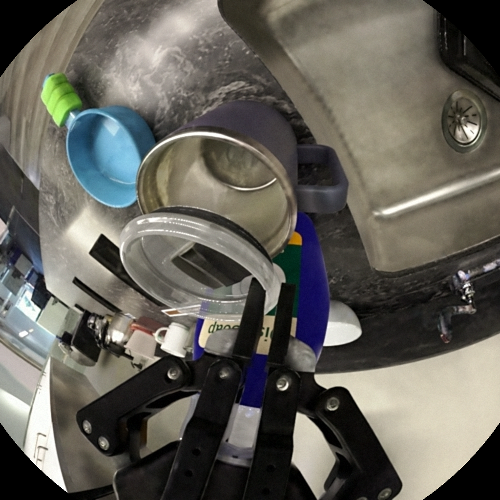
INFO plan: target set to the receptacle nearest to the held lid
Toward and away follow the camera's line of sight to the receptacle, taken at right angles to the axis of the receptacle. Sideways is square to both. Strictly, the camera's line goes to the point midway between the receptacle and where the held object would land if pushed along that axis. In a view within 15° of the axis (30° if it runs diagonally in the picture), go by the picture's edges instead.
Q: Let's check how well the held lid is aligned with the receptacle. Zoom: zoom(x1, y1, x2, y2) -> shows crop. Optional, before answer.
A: zoom(90, 40, 360, 310)
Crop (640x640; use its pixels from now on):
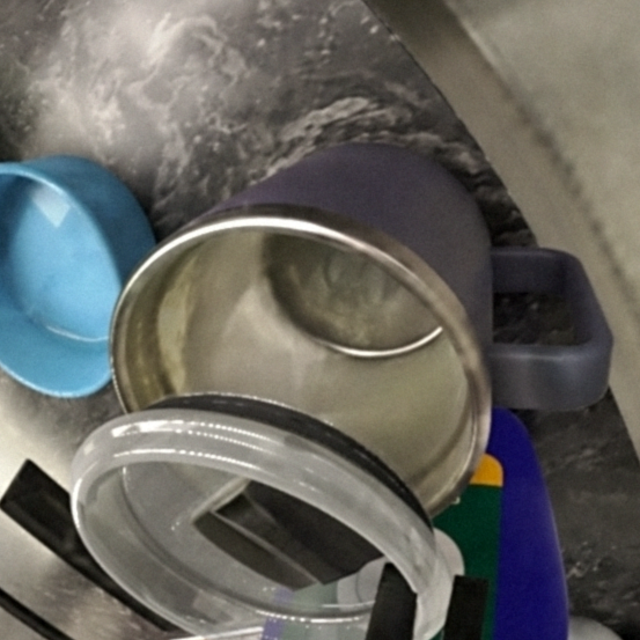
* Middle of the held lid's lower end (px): [267, 521]
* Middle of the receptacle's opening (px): [279, 416]
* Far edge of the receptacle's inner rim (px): [237, 514]
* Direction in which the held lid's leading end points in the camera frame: [0.18, -0.75, 0.64]
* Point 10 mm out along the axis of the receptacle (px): [262, 447]

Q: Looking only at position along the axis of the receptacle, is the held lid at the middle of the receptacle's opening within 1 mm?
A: No
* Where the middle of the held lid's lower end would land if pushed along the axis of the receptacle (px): [283, 483]
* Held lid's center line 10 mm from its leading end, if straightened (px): [253, 555]

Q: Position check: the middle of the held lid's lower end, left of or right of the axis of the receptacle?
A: Right

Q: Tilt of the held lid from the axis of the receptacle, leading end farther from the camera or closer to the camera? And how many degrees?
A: 1 degree closer

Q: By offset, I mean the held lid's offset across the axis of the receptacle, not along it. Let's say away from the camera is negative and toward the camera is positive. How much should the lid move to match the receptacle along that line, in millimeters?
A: +20.4 mm

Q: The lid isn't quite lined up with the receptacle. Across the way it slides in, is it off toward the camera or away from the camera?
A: away

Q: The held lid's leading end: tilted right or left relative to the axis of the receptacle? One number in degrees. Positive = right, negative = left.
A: -1
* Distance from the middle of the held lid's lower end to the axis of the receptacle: 21.8 mm
